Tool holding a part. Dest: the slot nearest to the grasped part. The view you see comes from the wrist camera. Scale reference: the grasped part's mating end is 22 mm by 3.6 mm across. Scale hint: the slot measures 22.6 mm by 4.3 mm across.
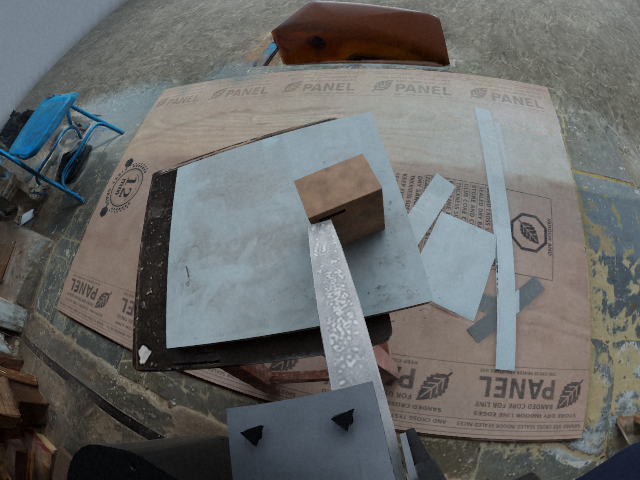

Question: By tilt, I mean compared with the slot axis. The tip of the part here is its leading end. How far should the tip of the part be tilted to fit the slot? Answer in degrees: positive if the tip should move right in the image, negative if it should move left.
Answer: -5°
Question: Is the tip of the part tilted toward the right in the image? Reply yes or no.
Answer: yes
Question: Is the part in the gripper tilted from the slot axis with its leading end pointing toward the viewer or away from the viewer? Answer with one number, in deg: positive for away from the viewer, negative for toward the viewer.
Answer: 17
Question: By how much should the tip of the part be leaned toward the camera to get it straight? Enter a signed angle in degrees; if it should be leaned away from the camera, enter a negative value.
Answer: 17°
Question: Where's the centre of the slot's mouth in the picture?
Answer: x=332, y=215
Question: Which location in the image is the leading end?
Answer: x=319, y=223
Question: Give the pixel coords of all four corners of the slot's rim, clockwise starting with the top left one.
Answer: x=318, y=219, x=345, y=208, x=345, y=211, x=319, y=222
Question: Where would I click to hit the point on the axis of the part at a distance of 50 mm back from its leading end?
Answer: x=331, y=272
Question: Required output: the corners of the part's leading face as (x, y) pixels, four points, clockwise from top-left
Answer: x=306, y=225, x=331, y=219, x=332, y=221, x=307, y=228
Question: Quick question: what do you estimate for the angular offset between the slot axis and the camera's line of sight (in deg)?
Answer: 59°
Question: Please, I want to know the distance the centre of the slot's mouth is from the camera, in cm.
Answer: 25.5 cm
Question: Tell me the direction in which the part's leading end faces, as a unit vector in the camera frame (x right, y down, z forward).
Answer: [-0.16, -0.69, 0.70]
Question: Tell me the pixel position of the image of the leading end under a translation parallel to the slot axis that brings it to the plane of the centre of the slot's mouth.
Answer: x=318, y=220
